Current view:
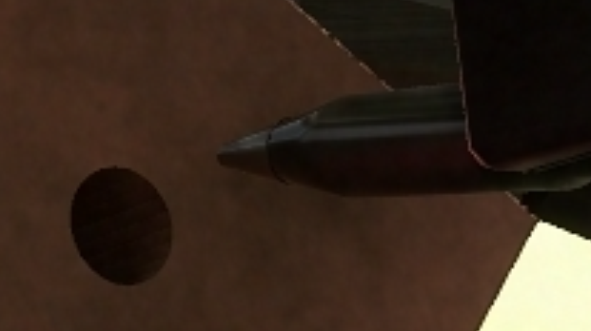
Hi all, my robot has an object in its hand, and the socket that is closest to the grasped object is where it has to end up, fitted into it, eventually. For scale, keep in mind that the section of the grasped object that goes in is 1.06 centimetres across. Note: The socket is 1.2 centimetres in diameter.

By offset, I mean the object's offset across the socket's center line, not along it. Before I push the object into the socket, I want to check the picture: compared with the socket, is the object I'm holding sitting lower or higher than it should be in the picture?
higher
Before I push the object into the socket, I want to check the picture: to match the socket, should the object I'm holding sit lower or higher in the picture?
lower
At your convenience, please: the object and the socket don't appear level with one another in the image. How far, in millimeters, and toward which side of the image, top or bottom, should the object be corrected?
Toward the bottom, 2.7 mm
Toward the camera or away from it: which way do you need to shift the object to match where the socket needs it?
Toward
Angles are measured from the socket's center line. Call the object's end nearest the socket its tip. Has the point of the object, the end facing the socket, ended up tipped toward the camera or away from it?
Toward the camera
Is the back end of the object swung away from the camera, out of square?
Yes
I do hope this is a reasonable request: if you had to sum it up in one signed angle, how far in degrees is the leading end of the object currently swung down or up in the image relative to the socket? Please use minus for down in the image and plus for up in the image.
+11°
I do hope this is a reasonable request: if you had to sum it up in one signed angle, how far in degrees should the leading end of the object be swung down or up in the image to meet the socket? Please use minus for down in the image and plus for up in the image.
-11°
